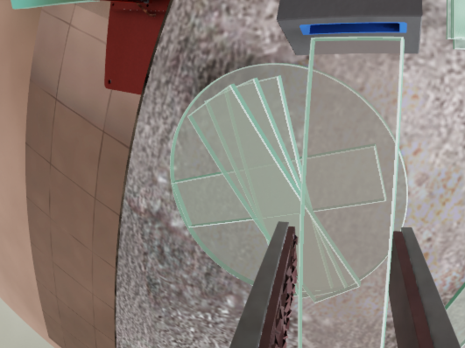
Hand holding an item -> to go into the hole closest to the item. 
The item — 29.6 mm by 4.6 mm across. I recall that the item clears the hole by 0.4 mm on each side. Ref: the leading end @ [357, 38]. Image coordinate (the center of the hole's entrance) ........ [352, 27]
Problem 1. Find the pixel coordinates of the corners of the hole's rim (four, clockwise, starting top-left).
[305, 25], [399, 22], [399, 32], [309, 33]
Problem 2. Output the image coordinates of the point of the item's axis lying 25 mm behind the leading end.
[352, 115]
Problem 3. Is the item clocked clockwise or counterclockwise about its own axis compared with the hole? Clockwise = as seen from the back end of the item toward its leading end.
Counterclockwise
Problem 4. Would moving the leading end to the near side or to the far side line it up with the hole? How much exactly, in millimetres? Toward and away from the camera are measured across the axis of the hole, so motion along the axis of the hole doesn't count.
1.9 mm to the far side
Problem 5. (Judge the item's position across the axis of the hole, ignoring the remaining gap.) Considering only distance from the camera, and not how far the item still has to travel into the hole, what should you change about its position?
Move it farther from the camera
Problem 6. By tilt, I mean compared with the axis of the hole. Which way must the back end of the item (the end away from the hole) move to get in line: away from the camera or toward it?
Toward it
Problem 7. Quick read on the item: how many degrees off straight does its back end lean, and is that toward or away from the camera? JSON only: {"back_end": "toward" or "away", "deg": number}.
{"back_end": "away", "deg": 14}
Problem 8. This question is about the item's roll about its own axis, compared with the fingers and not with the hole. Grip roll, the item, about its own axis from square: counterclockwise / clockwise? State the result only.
Counterclockwise
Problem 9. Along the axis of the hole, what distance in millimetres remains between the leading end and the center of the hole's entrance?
5.1 mm
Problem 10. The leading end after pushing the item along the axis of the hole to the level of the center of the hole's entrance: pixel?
[357, 25]
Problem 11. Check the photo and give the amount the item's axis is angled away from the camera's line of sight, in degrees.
73
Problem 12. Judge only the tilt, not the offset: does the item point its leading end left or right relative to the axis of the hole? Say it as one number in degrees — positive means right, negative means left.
1
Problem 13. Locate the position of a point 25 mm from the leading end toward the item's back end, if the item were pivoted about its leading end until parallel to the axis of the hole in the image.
[353, 111]
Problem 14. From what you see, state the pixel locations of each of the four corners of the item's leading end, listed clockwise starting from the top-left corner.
[310, 37], [403, 36], [404, 40], [315, 41]
